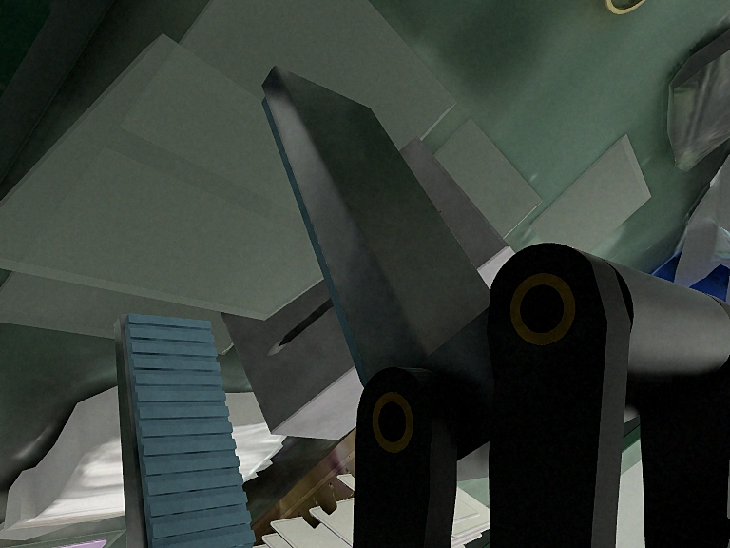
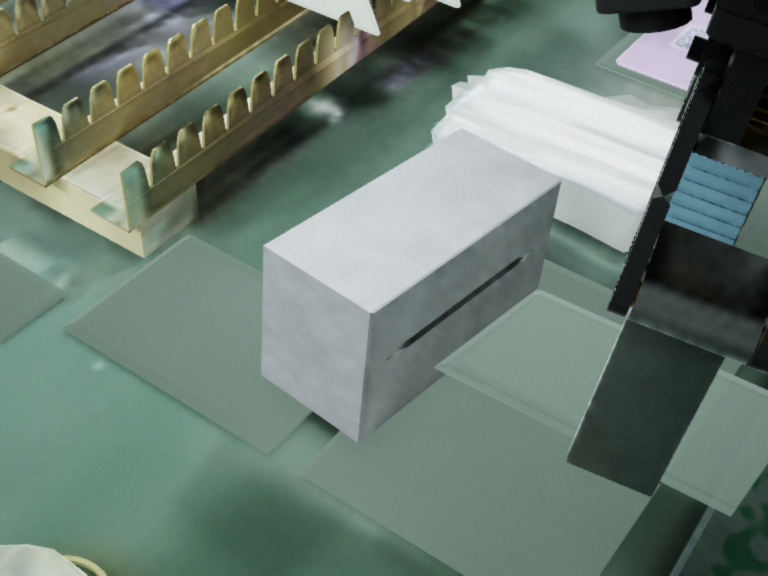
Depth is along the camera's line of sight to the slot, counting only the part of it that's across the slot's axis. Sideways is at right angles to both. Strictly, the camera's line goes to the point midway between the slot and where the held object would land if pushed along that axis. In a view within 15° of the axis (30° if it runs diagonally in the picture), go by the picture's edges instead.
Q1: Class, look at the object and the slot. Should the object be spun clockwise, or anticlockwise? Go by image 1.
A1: anticlockwise

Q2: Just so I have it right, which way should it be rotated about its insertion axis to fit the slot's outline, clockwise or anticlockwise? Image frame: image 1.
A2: Anticlockwise

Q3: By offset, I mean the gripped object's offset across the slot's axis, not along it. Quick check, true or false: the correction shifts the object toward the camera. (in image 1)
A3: False

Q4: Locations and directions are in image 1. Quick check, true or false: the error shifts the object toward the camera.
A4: True

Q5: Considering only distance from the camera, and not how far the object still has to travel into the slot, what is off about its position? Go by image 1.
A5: It is too close to the camera

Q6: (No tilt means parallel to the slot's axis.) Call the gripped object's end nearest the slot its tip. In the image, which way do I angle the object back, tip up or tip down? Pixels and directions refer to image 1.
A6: Tip down

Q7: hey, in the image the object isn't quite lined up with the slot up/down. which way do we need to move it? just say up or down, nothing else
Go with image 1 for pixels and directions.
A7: down

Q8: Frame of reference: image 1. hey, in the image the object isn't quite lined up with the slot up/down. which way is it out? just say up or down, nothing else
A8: up

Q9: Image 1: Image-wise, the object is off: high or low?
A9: High
